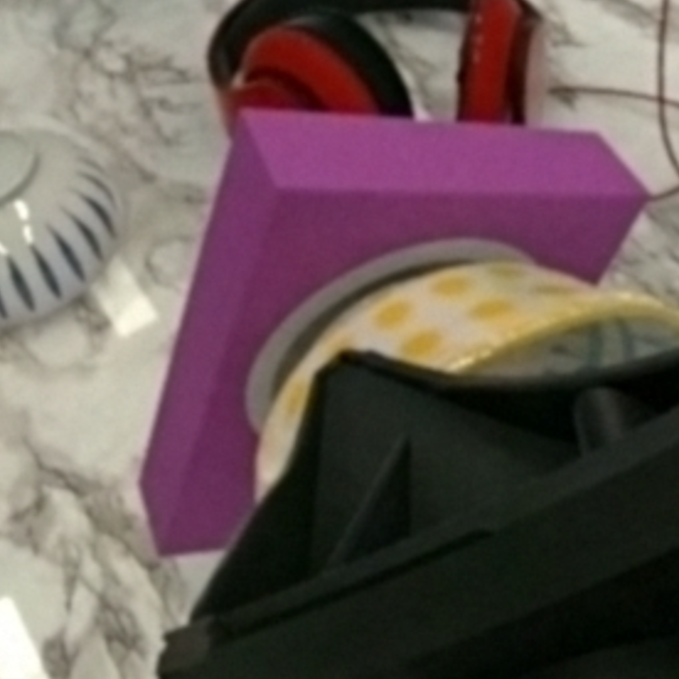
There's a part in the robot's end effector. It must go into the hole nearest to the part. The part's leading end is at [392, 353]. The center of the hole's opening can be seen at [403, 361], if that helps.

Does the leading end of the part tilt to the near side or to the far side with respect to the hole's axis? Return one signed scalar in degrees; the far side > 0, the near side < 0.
0.5

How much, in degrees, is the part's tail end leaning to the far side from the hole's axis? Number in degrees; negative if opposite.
-0.5

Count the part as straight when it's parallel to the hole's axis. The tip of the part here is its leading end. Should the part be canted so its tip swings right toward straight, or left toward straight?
Right

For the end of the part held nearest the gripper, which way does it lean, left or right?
right

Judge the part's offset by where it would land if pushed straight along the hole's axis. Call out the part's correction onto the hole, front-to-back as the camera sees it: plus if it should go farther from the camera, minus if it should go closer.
+13 mm

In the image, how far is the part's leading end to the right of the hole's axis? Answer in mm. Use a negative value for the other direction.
-2

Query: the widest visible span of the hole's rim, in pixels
278

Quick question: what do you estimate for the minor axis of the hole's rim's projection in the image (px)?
154

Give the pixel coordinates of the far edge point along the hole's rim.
[435, 422]

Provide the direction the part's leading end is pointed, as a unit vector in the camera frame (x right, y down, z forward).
[-0.46, -0.54, 0.70]

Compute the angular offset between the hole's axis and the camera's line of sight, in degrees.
56.5

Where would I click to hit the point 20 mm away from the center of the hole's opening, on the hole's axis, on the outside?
[432, 416]

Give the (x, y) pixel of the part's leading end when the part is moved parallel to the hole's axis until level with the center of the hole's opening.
[386, 341]

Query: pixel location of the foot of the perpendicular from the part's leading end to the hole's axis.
[409, 372]
